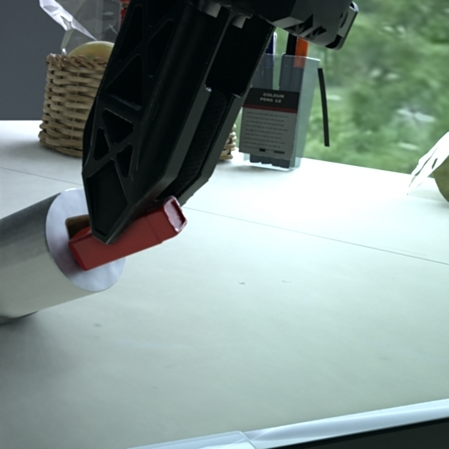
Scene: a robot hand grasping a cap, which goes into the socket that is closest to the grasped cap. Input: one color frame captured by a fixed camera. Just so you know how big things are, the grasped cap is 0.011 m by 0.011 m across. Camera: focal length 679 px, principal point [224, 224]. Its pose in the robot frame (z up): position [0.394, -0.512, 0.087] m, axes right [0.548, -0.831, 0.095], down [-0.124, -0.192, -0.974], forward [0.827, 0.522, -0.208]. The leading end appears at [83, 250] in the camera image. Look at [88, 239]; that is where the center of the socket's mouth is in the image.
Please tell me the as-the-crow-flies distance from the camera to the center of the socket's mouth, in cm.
21.7 cm

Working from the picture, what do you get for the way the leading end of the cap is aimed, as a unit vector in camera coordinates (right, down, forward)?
[-0.84, 0.31, 0.45]

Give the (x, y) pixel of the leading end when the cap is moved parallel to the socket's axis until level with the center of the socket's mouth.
[80, 251]

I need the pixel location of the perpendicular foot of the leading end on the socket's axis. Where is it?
[91, 238]

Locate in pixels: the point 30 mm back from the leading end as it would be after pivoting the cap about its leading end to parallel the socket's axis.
[155, 224]

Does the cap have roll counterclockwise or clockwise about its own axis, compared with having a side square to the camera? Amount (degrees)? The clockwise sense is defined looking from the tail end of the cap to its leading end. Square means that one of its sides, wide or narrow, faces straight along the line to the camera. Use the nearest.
counterclockwise, 14.9°

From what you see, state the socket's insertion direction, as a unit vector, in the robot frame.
[-0.01, 0.89, -0.45]

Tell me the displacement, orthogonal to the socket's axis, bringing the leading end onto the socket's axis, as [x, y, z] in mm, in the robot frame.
[4.5, 1.5, 2.8]

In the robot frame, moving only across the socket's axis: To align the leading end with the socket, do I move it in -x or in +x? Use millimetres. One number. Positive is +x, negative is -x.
4.5

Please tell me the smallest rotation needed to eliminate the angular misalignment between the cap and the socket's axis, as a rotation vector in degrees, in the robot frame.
[2, -3, -6]

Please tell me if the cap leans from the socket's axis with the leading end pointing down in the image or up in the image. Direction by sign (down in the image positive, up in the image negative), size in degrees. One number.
0.9

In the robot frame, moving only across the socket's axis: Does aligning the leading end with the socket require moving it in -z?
no

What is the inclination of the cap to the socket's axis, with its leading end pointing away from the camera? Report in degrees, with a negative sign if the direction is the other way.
-6.5

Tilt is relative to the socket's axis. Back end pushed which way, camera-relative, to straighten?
Toward the camera.

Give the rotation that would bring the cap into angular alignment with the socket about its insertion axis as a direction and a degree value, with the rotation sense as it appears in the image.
clockwise 21.0 deg

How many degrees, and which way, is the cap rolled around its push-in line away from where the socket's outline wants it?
21.0° counterclockwise.

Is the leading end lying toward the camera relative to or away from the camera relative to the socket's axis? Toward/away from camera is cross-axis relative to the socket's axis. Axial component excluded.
toward
